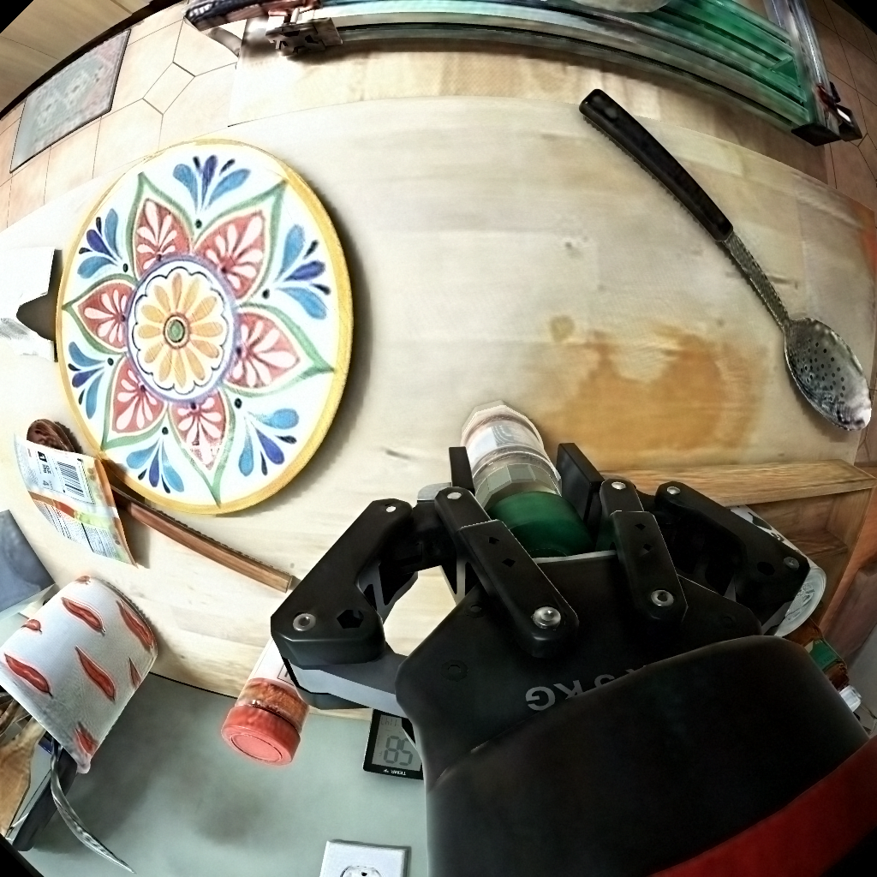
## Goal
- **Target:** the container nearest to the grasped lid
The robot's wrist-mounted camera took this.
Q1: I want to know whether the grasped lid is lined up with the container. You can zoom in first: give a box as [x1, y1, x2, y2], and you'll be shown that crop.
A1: [400, 390, 610, 600]
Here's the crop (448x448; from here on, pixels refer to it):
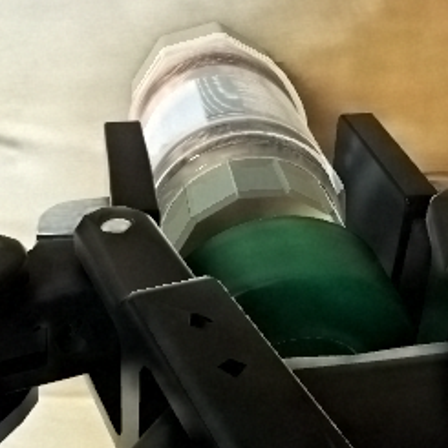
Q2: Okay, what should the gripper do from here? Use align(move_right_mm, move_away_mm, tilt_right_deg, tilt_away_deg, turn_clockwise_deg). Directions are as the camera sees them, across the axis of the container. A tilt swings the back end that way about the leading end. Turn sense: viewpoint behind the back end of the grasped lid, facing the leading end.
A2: align(0.0, -2.2, 0, -9, 0)
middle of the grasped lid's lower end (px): (272, 312)
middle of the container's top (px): (261, 277)
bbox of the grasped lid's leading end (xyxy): [154, 214, 385, 396]
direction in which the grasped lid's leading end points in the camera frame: [-0.01, -0.44, 0.90]
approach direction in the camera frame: [0.04, -0.30, 0.95]
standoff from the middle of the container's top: 8.5 mm
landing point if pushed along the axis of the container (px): (264, 287)
